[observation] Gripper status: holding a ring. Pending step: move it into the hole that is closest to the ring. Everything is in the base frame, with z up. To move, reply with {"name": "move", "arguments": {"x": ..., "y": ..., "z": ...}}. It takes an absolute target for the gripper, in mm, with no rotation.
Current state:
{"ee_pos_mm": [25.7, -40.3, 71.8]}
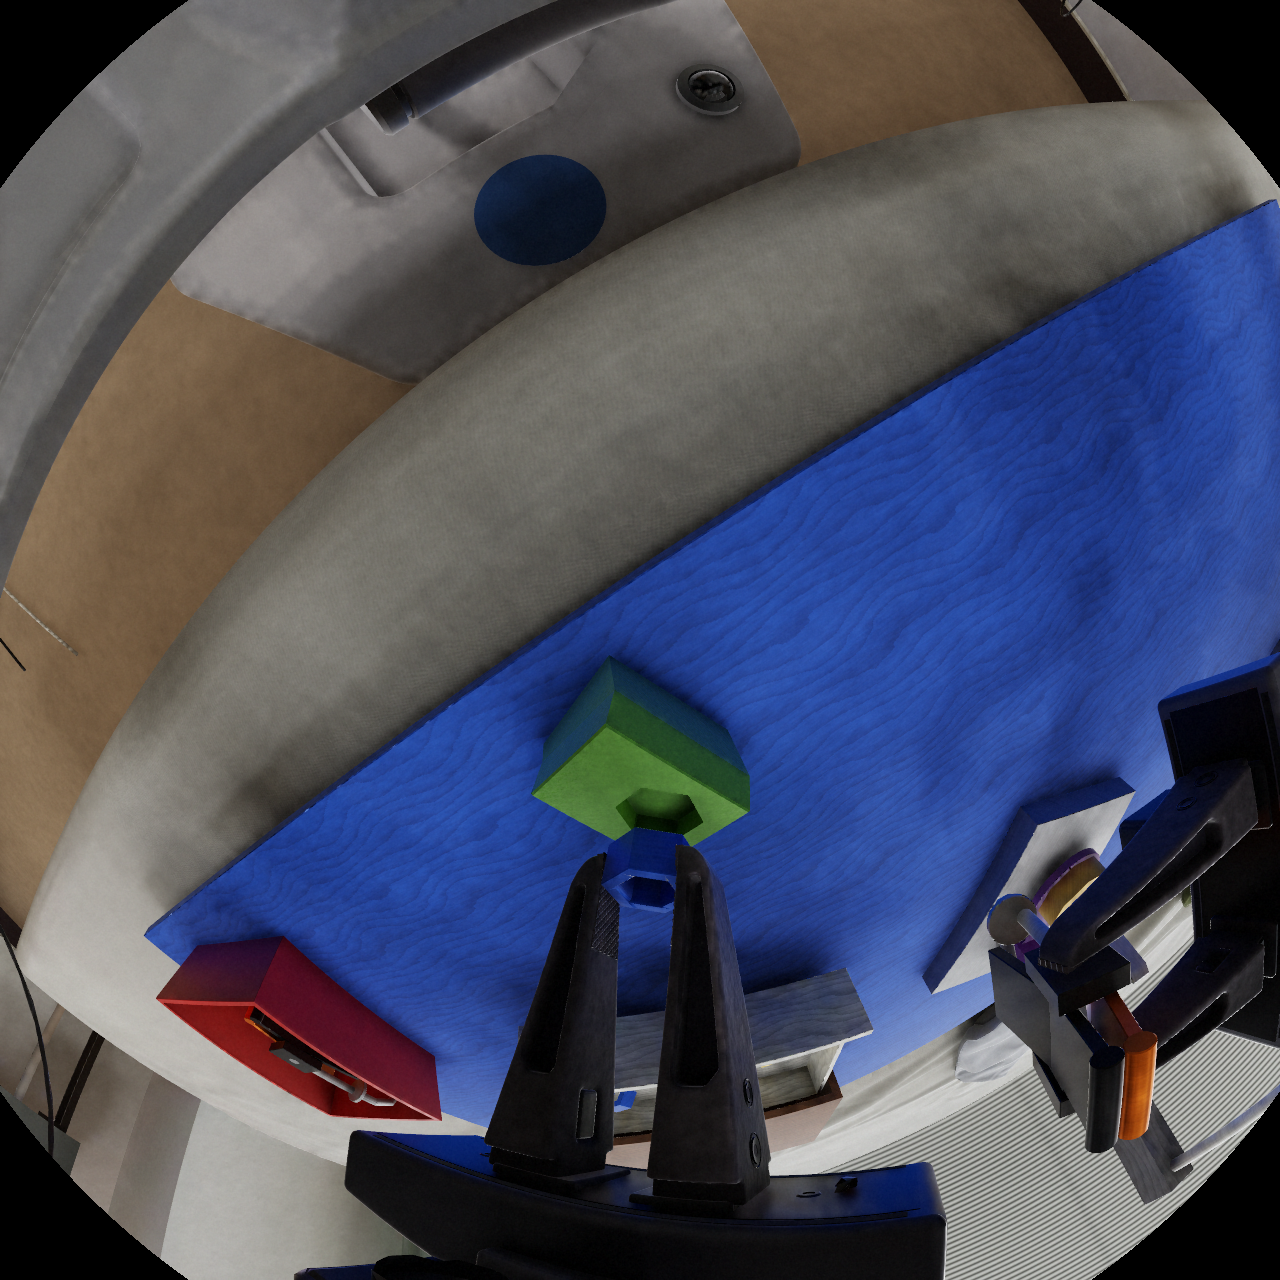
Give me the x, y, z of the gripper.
[25.7, -40.3, 71.8]
